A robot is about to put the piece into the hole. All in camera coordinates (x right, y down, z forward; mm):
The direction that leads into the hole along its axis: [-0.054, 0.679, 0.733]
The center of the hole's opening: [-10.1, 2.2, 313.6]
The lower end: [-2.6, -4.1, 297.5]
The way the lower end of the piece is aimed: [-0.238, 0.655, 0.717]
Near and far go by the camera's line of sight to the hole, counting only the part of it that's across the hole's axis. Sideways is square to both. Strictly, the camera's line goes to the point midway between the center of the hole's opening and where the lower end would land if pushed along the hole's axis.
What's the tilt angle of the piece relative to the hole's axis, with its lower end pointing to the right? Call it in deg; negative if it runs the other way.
-11
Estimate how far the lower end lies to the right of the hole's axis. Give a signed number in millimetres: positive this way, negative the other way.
+7
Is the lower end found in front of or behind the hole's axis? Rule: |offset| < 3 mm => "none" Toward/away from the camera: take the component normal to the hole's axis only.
in front
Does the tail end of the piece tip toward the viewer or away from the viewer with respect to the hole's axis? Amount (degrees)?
0°
